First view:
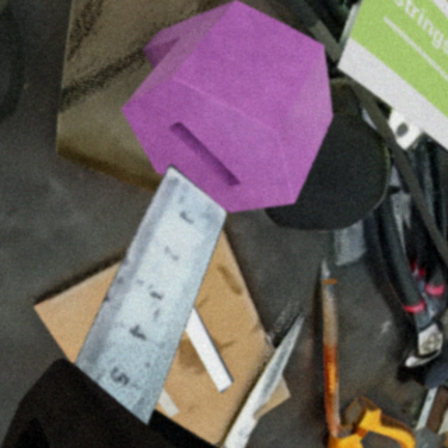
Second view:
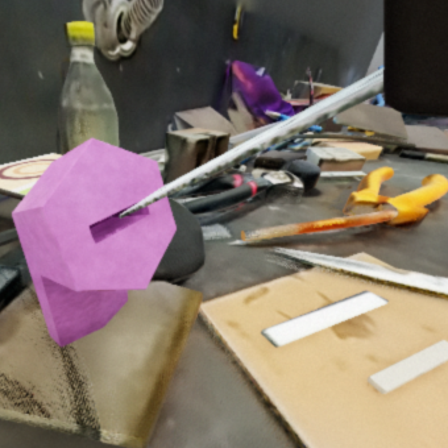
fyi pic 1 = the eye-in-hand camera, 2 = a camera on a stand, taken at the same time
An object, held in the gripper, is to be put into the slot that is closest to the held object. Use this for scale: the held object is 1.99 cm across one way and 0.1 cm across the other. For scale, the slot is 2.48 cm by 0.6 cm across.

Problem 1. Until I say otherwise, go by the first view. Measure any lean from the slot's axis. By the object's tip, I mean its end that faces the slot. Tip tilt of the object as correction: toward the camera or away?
As correction, the tip should be tilted 11° toward the camera.
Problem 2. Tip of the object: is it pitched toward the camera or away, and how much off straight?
Away, 11°
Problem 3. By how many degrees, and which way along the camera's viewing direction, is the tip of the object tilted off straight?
11° away from the camera
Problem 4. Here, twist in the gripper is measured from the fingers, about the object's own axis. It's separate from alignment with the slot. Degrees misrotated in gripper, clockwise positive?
-7°
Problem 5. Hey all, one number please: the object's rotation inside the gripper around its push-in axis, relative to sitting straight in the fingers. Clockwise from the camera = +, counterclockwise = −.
-7°
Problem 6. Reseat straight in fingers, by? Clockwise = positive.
+7°
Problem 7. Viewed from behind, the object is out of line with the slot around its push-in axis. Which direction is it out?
Counterclockwise
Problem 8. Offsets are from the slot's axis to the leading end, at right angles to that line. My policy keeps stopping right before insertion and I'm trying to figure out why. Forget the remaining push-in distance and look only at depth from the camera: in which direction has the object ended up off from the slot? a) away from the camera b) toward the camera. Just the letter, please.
b
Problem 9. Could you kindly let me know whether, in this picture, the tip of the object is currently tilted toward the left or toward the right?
The tip is tilted toward the left.
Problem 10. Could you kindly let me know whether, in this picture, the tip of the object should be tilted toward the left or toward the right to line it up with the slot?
The tip should be tilted toward the right.
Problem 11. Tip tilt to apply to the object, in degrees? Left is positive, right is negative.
-6°
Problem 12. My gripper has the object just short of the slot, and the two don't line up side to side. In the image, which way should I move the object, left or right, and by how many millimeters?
Left, 3.1 mm
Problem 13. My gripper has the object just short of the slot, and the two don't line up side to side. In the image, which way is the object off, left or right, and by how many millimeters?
Right, 3.1 mm
